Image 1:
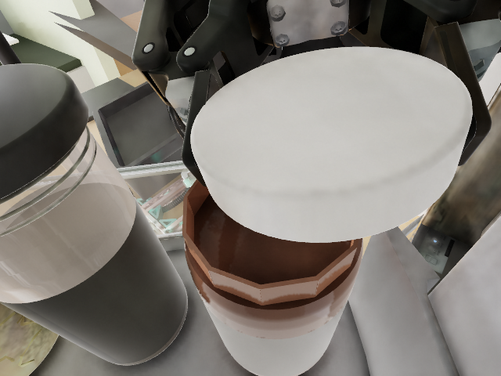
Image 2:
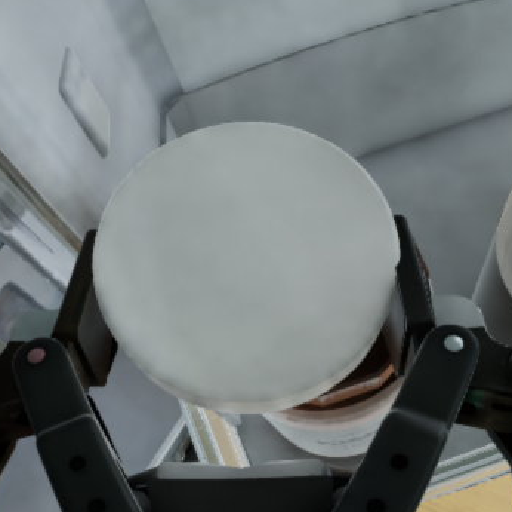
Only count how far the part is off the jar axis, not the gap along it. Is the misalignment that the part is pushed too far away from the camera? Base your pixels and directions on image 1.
Yes
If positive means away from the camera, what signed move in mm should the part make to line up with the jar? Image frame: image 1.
-4.9 mm
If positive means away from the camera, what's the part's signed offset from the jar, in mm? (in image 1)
+4.9 mm
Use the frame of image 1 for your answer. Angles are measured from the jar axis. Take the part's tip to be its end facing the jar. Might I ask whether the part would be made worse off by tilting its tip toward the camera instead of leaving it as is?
Yes
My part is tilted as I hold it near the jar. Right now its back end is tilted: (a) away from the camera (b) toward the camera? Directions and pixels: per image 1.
a
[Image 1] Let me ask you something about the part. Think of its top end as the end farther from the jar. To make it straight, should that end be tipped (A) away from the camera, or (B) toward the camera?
B
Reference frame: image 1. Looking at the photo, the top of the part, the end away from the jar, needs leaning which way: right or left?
right
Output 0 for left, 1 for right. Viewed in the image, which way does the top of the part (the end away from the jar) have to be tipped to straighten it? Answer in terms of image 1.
1
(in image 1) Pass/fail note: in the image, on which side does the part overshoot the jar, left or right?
Right
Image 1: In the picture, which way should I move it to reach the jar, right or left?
left
